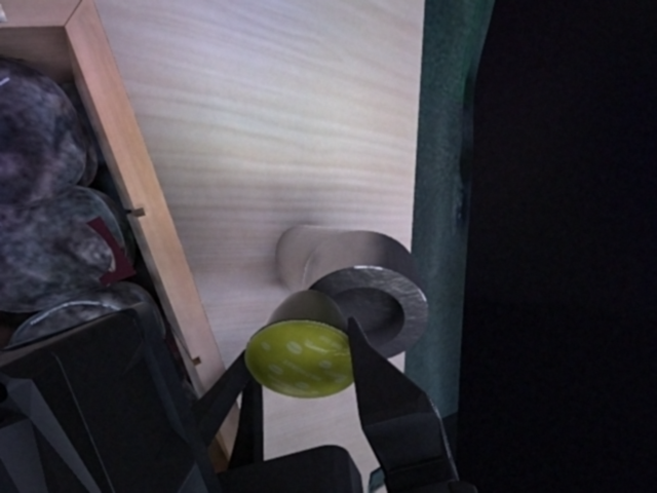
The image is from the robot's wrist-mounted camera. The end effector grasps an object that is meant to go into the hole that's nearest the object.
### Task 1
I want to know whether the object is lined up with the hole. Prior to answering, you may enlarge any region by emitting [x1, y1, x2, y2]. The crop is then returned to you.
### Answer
[210, 160, 490, 440]
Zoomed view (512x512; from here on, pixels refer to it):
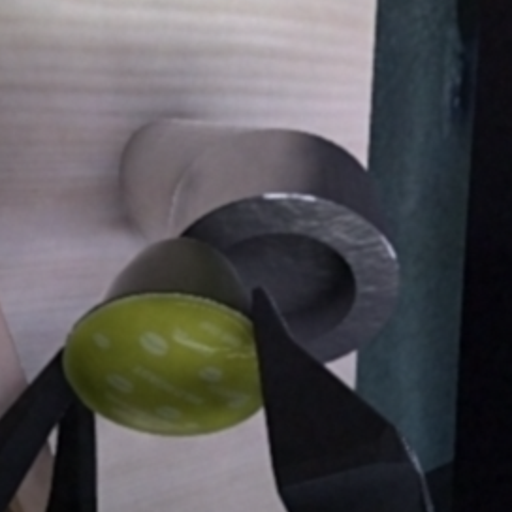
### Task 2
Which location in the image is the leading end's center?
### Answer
x=181, y=273
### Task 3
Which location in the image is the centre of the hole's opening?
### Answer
x=278, y=292
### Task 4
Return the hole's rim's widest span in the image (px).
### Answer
154
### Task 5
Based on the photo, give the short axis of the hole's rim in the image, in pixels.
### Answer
113
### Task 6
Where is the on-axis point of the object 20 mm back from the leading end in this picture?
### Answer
x=175, y=325
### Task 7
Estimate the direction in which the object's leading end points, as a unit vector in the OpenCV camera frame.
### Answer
[0.03, -0.55, 0.84]
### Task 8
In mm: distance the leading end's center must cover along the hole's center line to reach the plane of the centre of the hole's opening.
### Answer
0.3 mm
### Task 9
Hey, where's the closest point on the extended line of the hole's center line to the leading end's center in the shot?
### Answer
x=278, y=293
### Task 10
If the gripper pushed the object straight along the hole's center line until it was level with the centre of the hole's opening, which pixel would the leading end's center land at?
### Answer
x=181, y=272
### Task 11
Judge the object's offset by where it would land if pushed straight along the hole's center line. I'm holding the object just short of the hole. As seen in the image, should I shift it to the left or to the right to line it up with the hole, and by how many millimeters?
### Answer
To the right, 28.8 mm
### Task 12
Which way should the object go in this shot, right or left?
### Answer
It should go right.
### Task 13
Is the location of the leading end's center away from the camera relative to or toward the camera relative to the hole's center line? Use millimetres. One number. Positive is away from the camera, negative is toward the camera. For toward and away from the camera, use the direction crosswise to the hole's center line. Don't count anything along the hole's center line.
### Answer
-6.3
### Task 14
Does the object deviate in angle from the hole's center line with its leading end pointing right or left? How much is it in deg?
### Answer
0 degrees
